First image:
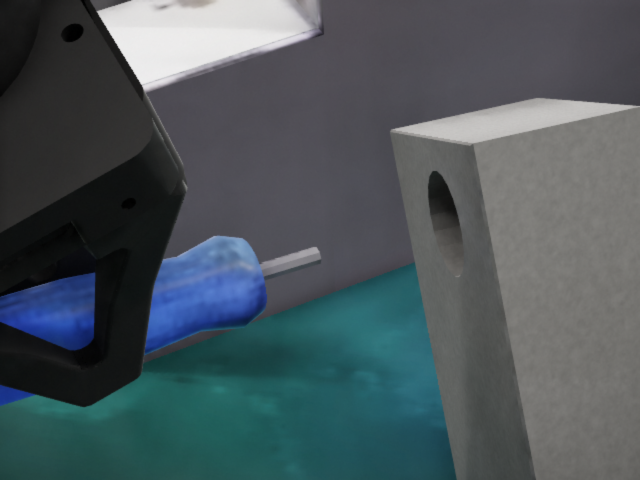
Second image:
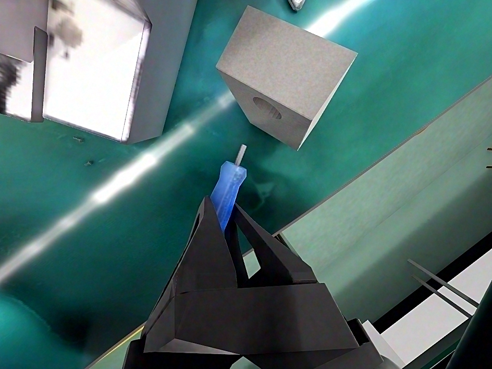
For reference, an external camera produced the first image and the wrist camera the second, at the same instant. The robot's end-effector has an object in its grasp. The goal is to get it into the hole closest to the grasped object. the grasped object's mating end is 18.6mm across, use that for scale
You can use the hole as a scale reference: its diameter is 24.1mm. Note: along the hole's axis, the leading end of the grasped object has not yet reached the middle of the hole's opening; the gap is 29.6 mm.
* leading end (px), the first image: [317, 255]
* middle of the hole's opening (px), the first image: [445, 223]
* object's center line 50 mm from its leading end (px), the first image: [102, 320]
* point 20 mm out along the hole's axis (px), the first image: [359, 243]
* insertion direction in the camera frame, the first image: [0.96, -0.22, 0.19]
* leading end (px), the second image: [244, 145]
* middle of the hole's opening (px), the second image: [267, 108]
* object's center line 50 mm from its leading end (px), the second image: [220, 204]
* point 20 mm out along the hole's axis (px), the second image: [251, 133]
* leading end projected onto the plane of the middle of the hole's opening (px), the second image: [266, 108]
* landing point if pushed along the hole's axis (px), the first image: [445, 225]
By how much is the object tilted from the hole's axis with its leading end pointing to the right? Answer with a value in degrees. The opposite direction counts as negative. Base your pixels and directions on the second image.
-10
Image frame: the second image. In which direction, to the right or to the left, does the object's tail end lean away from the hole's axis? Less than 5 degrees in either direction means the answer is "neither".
right
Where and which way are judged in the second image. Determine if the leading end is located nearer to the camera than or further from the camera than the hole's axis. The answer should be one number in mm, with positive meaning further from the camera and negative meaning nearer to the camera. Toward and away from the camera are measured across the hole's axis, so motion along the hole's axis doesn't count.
0.6
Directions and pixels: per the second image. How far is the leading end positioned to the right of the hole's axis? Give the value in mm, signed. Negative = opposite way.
-0.2
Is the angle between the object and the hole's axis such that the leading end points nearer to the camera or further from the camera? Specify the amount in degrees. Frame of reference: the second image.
further, 1 degree
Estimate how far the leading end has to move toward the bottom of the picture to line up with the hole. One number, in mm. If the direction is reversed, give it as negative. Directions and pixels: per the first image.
-0.4
